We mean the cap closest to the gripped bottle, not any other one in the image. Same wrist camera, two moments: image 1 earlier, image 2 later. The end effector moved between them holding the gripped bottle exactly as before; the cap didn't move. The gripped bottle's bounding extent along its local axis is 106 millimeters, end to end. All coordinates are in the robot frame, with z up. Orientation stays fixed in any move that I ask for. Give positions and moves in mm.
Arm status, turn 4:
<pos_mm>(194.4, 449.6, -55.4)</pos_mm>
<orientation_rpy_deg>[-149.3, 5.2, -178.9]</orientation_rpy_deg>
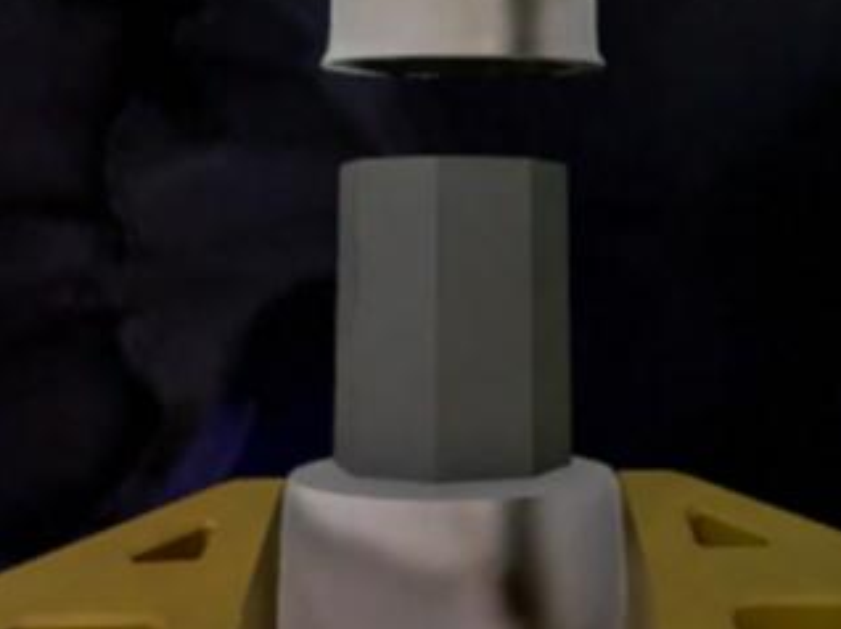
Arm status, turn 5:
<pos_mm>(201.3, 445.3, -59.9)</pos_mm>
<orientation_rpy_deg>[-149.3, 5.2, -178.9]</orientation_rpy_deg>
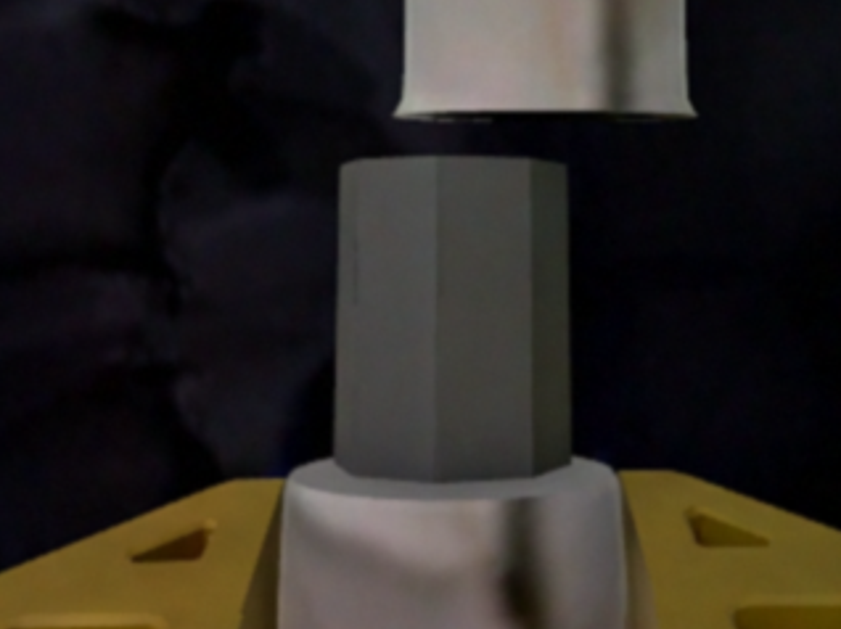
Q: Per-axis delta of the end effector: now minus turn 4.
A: (6.9, -4.3, -4.5)
